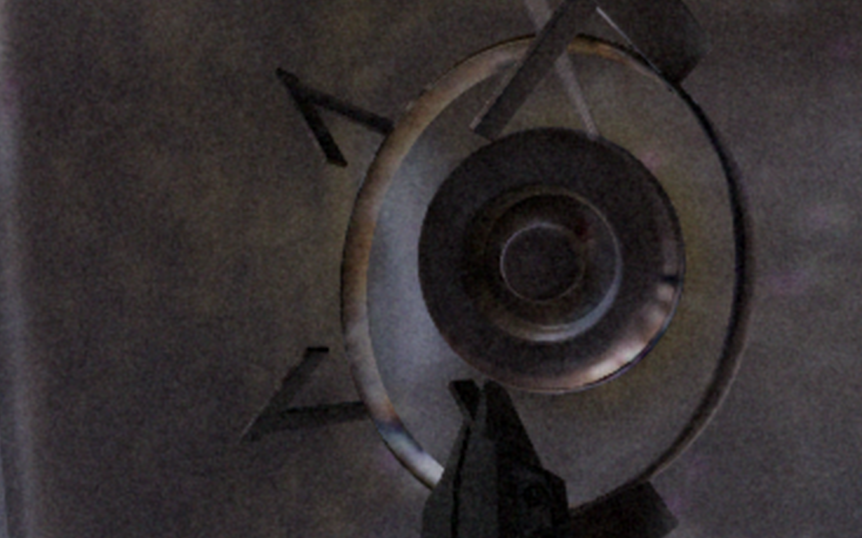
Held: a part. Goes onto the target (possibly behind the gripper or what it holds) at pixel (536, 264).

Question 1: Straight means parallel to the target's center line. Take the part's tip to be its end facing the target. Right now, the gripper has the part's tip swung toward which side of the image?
Right

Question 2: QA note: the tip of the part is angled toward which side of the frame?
Right

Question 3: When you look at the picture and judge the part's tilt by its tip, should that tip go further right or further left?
The tip should go further left.

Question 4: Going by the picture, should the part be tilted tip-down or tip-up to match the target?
tip-up

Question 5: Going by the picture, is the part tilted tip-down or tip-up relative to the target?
tip-down
